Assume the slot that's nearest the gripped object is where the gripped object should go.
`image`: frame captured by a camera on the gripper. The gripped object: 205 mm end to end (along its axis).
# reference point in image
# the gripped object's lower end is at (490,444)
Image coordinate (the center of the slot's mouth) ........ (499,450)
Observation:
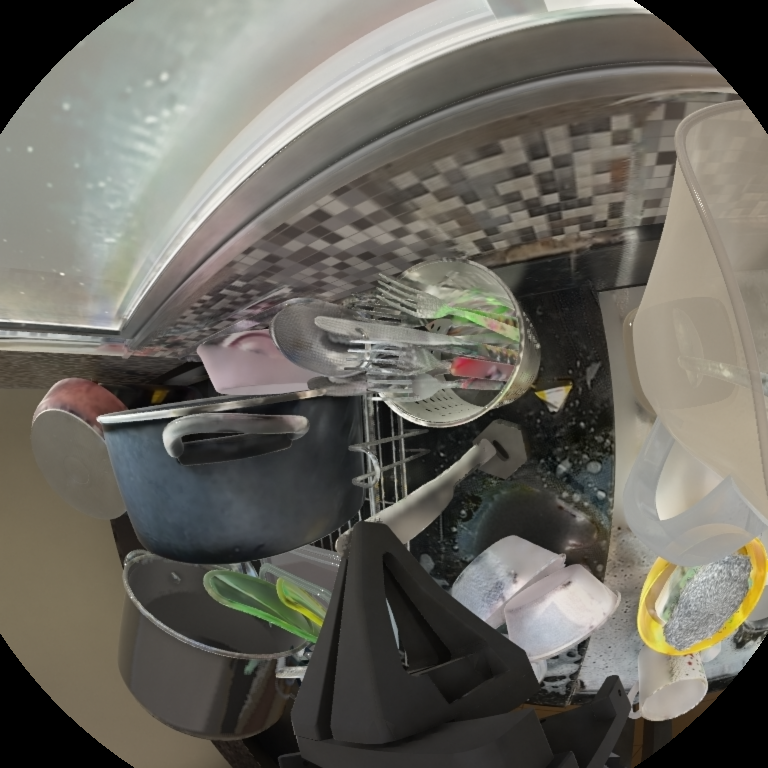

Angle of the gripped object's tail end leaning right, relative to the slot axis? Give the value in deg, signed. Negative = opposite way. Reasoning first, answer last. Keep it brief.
Leading end at (490,444)
50 mm back along its center line: (476,458)
If it were straight, that would be at (474,455)
The difference has a component of 1.9 px right
At about 1.25 px/mm, that's 1.9 / 1.25 = 1.5 mm
Its tail end leans asin(1.5 / 50) = 2° that way, so its leading end points left
=> 2

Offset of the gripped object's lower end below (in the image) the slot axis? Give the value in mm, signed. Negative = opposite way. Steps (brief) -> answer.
Leading end at (490,444), slot at (499,450)
Gap along the axis ≈ 10.8 mm
Pushed straight in, it lands at (493,442)
Its miss has a component of 7.6 px up in the image
Scale that way ≈ 1.06 px/mm
Offset = 7.6 / 1.06 = 7.2 mm
=> -7.2

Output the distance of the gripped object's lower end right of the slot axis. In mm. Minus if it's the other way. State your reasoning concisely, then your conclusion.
Leading end at (490,444), slot at (499,450)
Gap along the axis ≈ 10.8 mm
Pushed straight in, it lands at (493,442)
Its miss has a component of 6.0 px left
Scale that way ≈ 1.03 px/mm
Offset = 6.0 / 1.03 = 5.8 mm
=> -5.8

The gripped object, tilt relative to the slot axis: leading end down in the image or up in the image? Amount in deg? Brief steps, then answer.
Leading end at (490,444)
50 mm back along its center line: (476,458)
If it were straight, that would be at (474,455)
The difference has a component of 2.9 px down in the image
At about 1.29 px/mm, that's 2.9 / 1.29 = 2.2 mm
Its tail end leans asin(2.2 / 50) = 3° that way, so its leading end points up in the image
=> 3 deg up
